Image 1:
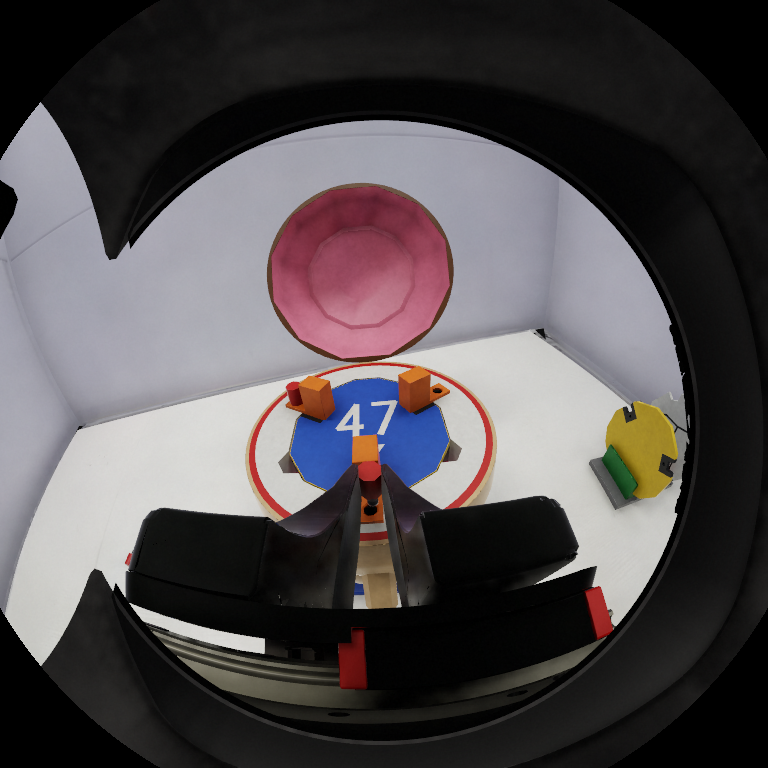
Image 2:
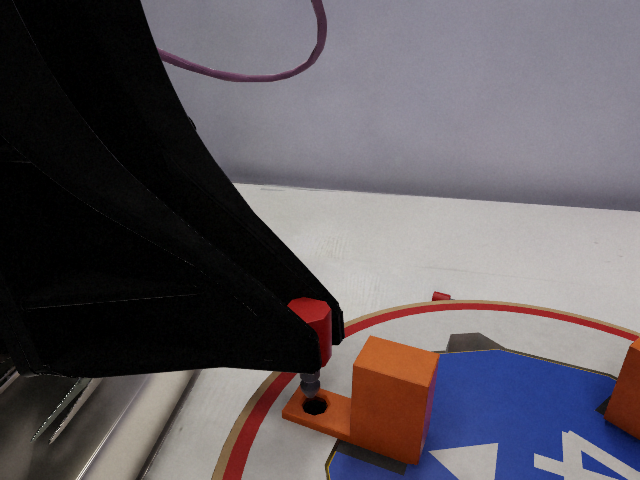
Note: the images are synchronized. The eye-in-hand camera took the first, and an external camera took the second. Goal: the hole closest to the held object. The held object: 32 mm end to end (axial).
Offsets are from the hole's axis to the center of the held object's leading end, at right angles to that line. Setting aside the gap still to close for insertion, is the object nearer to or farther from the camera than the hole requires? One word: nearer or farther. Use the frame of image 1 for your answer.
nearer
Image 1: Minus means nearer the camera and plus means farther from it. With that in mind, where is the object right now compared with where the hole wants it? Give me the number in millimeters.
-0.7 mm
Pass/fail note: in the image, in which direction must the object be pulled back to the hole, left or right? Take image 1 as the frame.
Left
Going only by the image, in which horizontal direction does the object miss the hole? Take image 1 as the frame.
Rightward
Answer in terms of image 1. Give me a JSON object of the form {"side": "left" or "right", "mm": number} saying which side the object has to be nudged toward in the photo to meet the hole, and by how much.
{"side": "left", "mm": 2.1}
